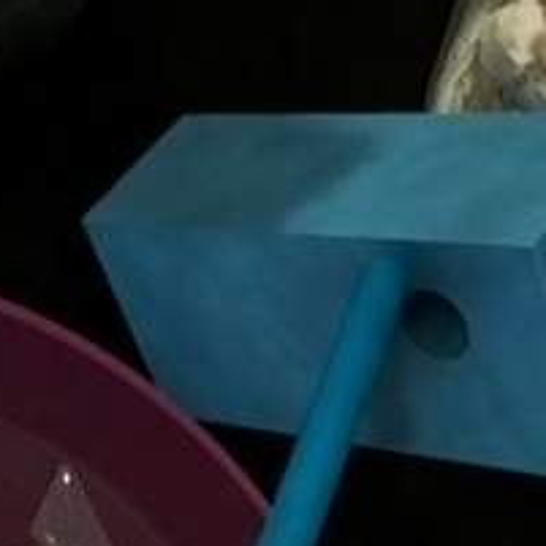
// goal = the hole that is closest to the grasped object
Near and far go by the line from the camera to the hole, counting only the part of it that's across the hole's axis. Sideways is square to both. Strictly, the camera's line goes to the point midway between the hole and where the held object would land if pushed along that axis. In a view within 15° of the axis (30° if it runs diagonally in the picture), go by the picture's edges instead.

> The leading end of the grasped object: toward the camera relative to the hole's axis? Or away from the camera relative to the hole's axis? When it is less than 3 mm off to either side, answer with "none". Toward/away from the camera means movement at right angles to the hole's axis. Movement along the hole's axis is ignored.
Toward

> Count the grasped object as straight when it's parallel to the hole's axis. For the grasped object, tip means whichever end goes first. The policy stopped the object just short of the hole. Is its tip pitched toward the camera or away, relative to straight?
Its tip is pitched away from the camera.

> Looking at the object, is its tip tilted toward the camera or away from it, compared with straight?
away

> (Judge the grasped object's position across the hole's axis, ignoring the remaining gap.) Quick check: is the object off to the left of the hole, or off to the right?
It's off to the left.

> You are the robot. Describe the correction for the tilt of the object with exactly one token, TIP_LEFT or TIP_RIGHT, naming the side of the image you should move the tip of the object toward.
TIP_RIGHT

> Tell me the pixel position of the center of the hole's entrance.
(434, 325)

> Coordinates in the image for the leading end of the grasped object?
(386, 272)

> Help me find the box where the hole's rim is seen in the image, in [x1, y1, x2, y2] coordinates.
[400, 288, 469, 360]

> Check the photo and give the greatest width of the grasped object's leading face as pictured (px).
50 px

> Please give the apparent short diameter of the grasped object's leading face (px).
38 px

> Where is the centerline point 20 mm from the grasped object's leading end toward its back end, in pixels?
(347, 380)

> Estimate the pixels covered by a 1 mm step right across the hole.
6.8

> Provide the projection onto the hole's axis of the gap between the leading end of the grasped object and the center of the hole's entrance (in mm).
3 mm

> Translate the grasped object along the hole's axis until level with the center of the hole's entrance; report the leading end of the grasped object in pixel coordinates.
(398, 258)
